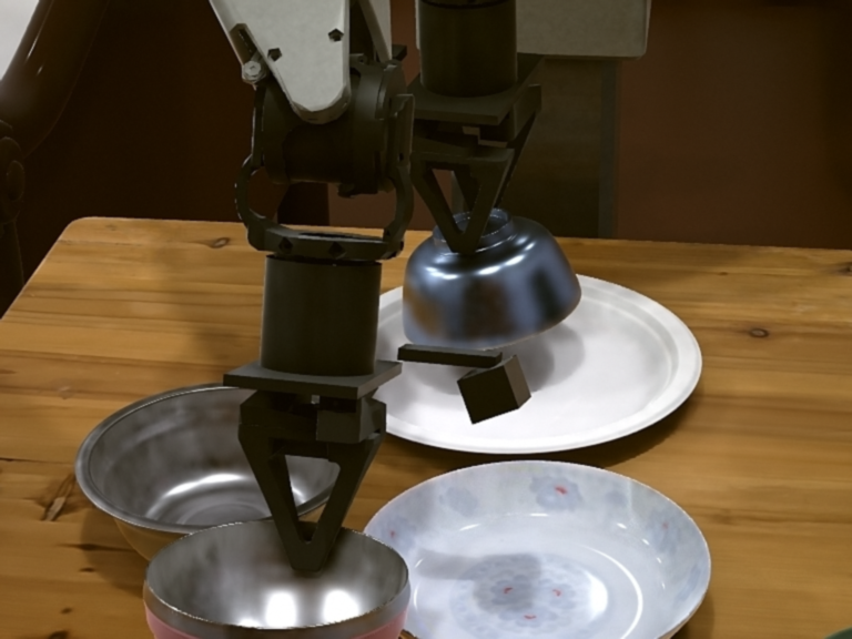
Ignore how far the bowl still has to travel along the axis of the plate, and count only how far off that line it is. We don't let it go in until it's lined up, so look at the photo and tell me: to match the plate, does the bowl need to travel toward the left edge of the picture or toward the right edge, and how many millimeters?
Toward the right edge, 12 mm

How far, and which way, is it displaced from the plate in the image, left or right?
12 mm left

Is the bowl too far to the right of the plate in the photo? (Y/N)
N

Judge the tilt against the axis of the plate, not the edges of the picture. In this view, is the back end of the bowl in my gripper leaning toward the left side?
Yes

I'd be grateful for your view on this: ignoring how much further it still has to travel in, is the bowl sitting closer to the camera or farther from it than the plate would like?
farther

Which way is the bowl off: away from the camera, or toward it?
away

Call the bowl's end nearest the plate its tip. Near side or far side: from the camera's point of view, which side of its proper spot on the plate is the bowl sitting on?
Far side

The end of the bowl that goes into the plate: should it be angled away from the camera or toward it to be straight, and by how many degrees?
Away from the camera, 3°
